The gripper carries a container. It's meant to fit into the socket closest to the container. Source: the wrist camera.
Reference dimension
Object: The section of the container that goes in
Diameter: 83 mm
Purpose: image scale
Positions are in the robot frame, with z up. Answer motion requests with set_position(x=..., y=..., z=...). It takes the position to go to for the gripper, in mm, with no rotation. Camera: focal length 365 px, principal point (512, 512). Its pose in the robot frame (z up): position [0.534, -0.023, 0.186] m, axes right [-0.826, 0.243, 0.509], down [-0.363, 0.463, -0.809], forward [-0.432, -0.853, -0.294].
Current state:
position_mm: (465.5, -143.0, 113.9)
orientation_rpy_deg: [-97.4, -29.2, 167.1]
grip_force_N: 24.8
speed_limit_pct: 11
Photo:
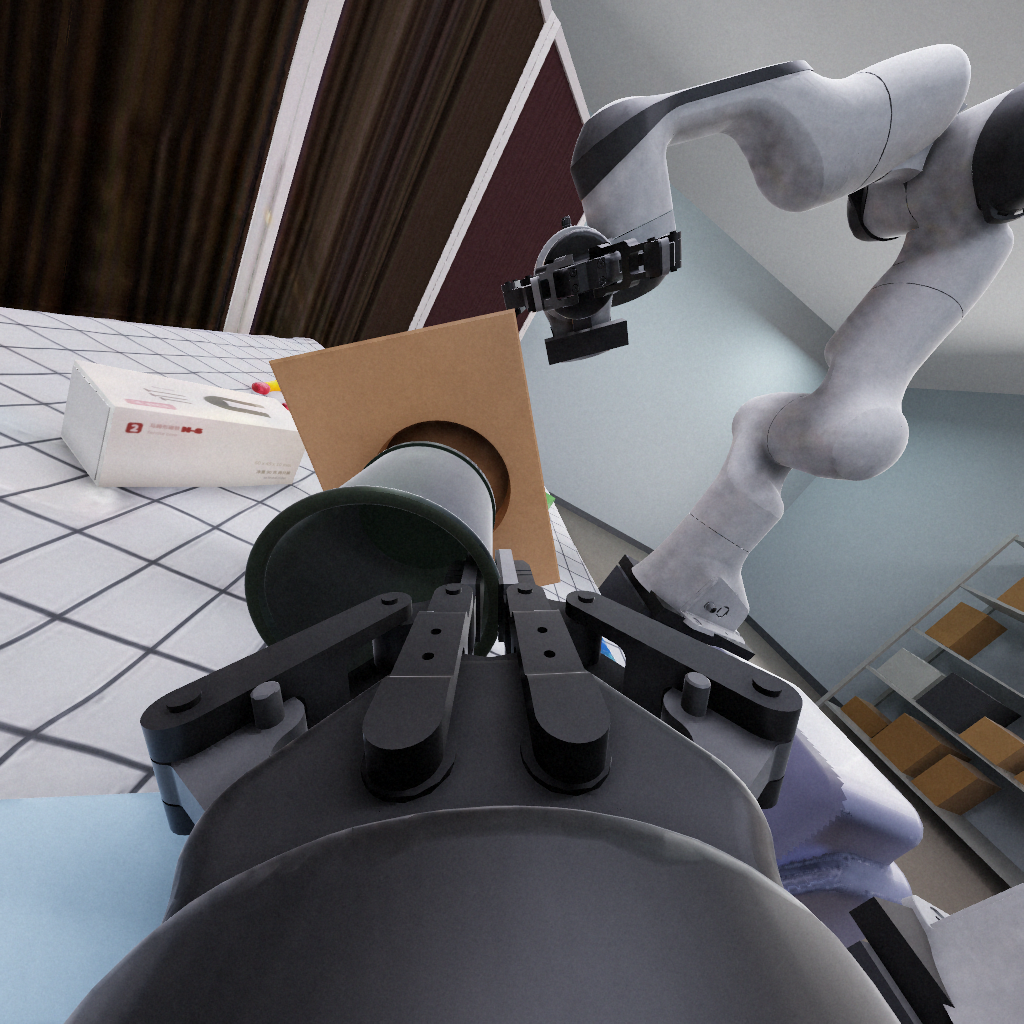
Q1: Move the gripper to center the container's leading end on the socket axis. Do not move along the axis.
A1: set_position(x=462.5, y=-142.4, z=125.7)
